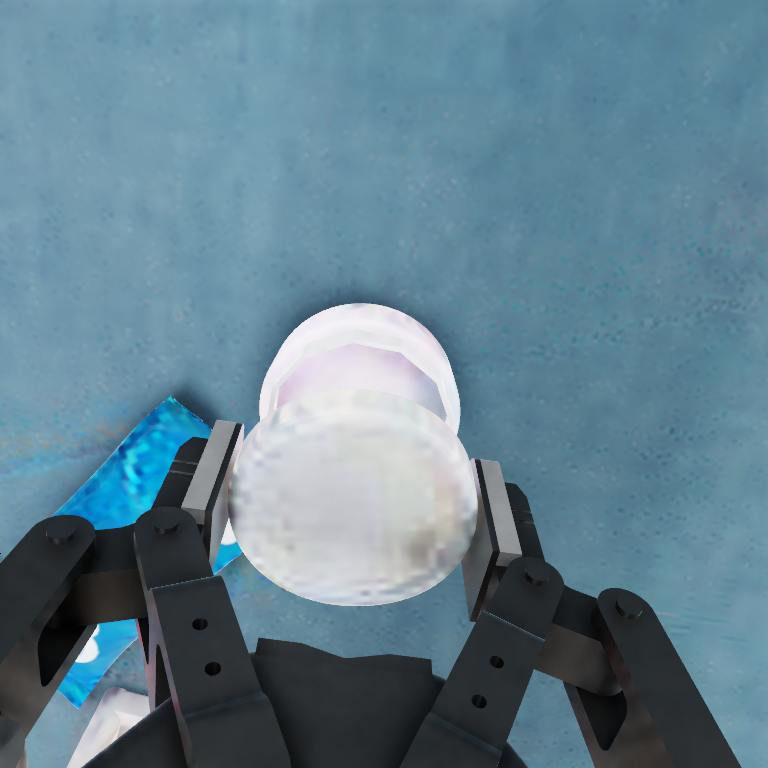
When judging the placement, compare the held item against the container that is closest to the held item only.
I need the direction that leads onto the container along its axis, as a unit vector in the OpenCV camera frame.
[0.01, -0.38, 0.92]
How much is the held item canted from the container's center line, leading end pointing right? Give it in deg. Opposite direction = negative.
-1
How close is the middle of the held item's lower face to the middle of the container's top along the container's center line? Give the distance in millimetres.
30.4 mm
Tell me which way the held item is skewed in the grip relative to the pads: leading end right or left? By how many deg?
0 deg
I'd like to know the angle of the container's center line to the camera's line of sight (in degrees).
26
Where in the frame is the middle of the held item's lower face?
[354, 492]
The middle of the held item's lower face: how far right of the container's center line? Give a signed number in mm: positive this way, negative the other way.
+0.4
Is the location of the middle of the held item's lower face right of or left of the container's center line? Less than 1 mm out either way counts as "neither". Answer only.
neither
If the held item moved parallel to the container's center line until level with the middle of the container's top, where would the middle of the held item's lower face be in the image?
[360, 437]
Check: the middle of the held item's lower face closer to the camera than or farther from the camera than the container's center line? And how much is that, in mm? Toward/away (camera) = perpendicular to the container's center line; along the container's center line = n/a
2.9 mm farther
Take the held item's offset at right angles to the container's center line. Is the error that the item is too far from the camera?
Yes
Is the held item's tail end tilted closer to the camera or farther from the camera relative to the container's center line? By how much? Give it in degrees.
7 deg farther
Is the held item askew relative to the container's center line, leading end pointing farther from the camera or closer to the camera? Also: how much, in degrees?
7 deg closer
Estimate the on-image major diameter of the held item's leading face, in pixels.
241
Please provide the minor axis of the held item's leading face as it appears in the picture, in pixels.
193
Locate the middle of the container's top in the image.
[359, 427]
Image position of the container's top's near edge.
[368, 338]
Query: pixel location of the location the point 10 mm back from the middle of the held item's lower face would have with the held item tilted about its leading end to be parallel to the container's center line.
[352, 515]
